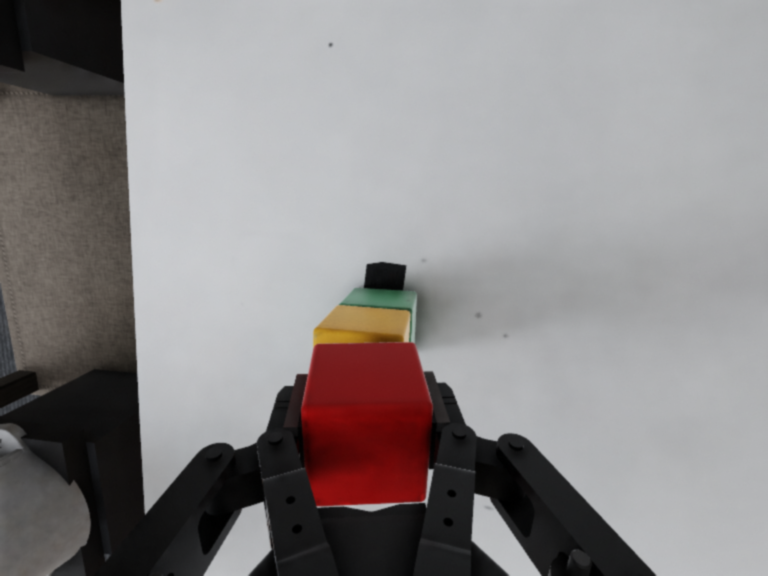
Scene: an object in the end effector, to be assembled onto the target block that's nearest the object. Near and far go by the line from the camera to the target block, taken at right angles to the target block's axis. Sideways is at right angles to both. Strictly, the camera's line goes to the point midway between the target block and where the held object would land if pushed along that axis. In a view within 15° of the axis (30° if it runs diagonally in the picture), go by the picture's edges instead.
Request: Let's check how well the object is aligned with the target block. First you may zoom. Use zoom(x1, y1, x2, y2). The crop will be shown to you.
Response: zoom(280, 250, 540, 510)
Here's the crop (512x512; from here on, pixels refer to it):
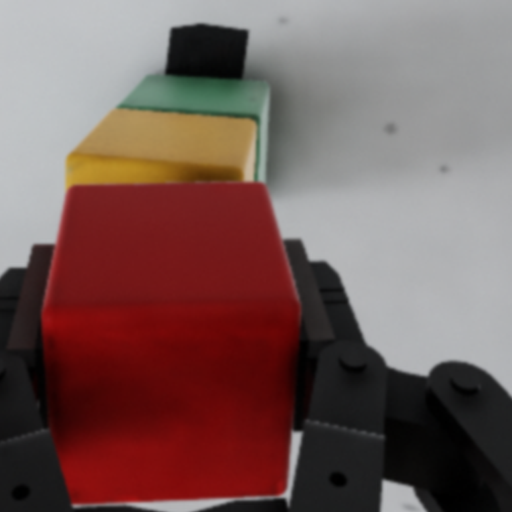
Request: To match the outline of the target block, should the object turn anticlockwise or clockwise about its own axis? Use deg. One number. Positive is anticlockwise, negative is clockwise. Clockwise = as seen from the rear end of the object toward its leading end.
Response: -1
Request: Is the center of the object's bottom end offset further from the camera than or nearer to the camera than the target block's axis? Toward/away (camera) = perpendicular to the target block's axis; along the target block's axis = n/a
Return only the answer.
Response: nearer
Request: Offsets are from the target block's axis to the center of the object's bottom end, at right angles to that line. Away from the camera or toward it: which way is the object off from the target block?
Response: toward
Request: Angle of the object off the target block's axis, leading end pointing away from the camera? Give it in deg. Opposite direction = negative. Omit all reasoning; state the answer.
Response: -3
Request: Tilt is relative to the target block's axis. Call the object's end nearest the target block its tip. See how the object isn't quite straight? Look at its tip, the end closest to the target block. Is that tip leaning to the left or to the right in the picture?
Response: Left
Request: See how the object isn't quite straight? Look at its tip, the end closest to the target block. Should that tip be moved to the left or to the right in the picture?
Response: Right
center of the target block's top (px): (149, 247)
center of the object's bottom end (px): (167, 265)
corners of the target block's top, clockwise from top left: (64, 155), (242, 171), (233, 336), (64, 316)
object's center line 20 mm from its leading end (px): (169, 319)
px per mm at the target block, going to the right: 3.8
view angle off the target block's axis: 28 deg
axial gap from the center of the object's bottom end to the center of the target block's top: 14.6 mm
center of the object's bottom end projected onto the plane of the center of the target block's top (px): (178, 239)
